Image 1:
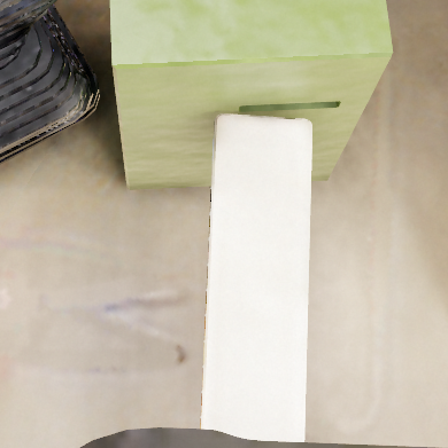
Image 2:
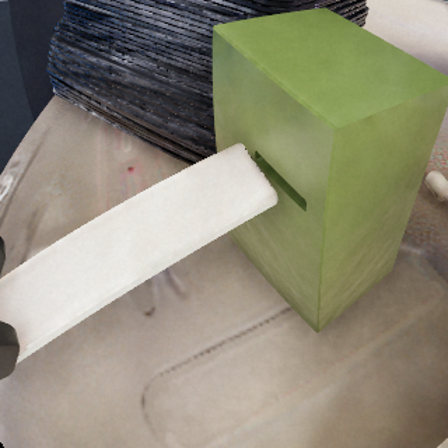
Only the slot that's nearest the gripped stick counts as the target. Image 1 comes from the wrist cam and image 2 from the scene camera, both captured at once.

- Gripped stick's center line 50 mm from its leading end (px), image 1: [253, 398]
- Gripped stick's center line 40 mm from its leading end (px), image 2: [98, 260]

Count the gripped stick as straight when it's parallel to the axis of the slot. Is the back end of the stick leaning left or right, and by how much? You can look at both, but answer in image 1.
Left, 7°
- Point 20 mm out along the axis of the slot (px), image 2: [195, 222]
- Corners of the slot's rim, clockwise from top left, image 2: [255, 149], [306, 201], [306, 212], [255, 161]
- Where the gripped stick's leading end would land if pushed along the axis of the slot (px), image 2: [265, 167]
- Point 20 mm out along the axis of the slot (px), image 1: [299, 212]
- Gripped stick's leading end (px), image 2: [259, 170]
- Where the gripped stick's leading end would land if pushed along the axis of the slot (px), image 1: [262, 108]
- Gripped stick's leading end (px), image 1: [263, 116]
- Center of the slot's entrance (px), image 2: [278, 179]

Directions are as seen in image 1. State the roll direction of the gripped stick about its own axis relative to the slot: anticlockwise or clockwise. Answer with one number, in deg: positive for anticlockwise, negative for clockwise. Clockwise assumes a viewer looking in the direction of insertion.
-3
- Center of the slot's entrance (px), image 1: [289, 106]

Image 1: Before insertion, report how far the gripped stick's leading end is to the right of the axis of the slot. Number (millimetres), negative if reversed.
-5

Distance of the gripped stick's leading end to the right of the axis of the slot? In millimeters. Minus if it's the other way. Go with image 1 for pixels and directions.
-5

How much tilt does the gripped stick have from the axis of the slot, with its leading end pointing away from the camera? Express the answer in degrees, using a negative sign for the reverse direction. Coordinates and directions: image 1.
-8

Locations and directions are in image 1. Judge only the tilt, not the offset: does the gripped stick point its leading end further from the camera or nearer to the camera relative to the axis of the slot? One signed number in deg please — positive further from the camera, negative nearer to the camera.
-8
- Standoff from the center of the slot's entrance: 2 mm
